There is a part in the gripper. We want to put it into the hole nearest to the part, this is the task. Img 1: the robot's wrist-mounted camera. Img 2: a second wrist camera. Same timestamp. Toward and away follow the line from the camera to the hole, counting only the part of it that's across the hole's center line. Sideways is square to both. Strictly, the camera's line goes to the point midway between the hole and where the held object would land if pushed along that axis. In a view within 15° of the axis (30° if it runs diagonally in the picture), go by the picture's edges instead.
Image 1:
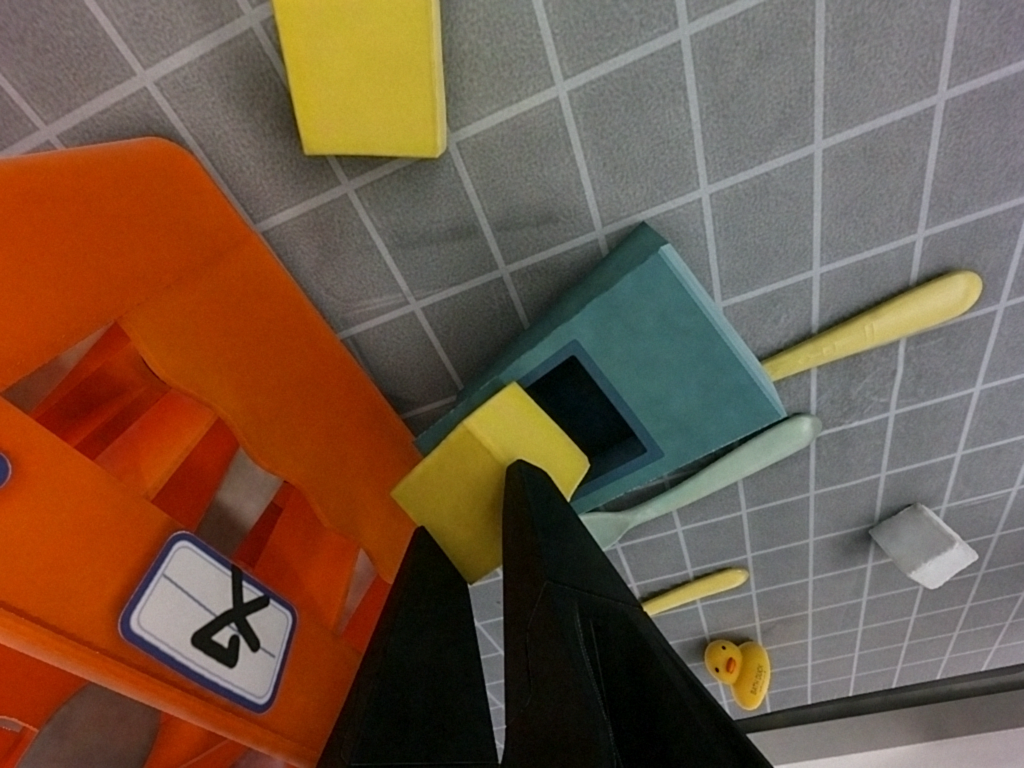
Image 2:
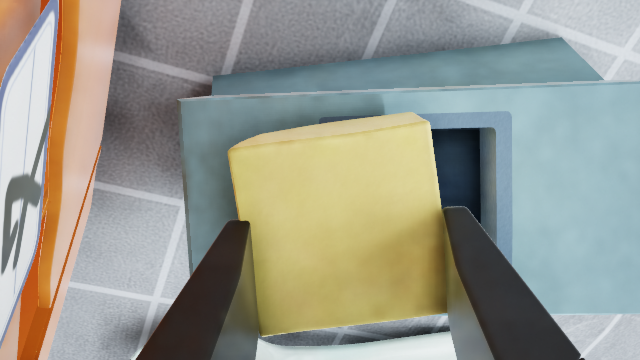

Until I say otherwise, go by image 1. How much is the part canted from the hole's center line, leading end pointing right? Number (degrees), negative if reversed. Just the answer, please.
-1
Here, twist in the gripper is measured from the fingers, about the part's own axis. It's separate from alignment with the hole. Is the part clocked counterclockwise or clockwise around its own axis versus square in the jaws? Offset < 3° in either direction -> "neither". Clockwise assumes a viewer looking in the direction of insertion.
Counterclockwise
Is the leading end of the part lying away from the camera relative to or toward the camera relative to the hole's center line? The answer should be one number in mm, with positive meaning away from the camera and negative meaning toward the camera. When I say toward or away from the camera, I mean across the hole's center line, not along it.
14.1
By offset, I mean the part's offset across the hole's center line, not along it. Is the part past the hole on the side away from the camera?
Yes
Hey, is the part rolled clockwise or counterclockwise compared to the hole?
Counterclockwise
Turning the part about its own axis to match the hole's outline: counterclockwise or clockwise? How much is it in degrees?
Clockwise, 6°
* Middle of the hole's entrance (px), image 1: (564, 431)
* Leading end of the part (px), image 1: (516, 450)
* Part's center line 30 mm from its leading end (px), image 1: (475, 503)
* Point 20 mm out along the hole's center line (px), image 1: (543, 461)
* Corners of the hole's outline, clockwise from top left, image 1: (490, 413), (574, 352), (648, 451), (555, 499)
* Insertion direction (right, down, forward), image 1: [0.39, -0.31, 0.87]
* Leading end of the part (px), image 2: (346, 197)
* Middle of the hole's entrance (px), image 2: (416, 207)
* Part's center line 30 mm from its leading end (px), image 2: (342, 230)
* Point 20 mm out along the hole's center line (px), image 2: (423, 227)
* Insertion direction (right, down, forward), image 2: [0.08, -0.16, 0.98]
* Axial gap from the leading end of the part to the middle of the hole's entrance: 4.0 mm
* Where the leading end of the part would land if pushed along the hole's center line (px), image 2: (346, 193)
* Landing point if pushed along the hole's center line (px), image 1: (521, 445)
